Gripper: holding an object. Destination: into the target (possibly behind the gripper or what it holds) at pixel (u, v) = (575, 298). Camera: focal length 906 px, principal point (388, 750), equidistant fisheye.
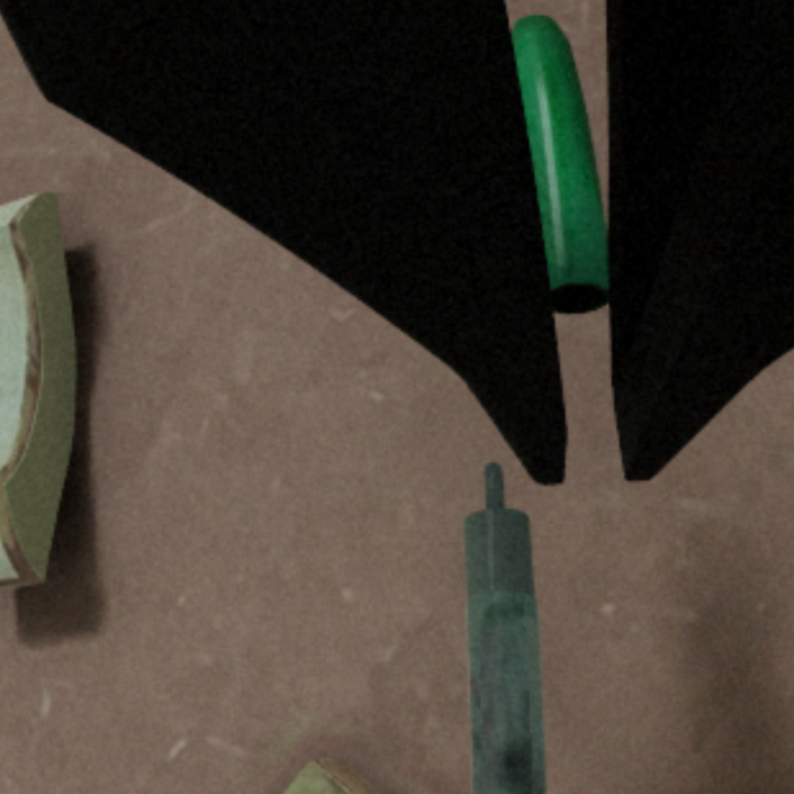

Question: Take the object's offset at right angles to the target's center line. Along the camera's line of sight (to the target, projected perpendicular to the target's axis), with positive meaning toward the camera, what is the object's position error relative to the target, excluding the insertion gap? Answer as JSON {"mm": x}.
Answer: {"mm": 2.6}
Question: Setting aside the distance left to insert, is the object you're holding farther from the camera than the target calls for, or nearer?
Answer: Nearer
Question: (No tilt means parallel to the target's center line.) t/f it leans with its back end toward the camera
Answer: true
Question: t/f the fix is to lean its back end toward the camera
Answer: false
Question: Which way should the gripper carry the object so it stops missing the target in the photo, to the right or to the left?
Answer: It should carry it to the right.
